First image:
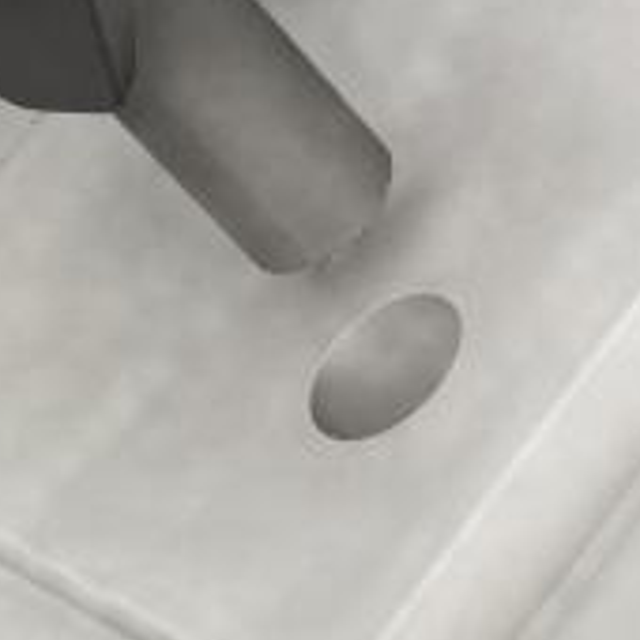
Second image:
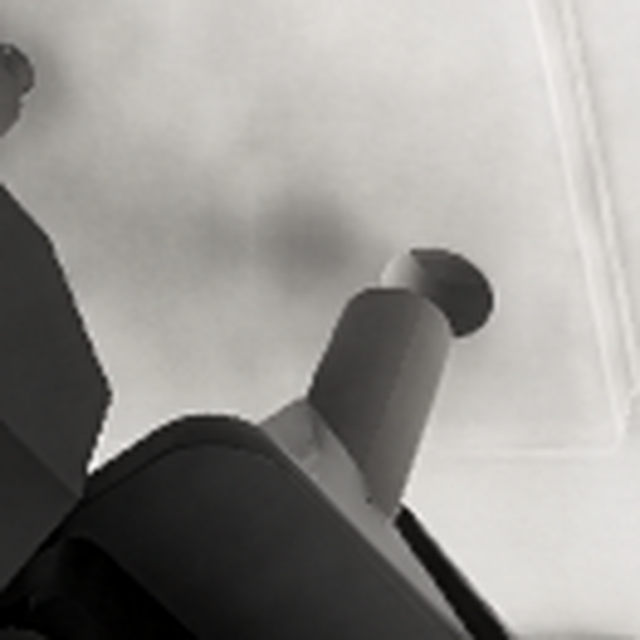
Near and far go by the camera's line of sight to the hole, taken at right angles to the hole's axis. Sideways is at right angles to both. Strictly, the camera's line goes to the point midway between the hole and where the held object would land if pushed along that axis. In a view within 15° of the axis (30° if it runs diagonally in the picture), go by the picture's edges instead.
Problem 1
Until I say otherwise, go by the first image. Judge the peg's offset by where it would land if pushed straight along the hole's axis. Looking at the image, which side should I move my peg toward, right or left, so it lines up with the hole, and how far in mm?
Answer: Left, 5.7 mm
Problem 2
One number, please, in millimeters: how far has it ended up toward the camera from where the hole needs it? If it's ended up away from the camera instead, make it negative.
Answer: -1.9 mm
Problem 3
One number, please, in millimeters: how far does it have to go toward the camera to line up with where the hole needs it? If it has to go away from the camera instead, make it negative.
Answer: +1.9 mm
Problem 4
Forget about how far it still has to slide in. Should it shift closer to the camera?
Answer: Yes
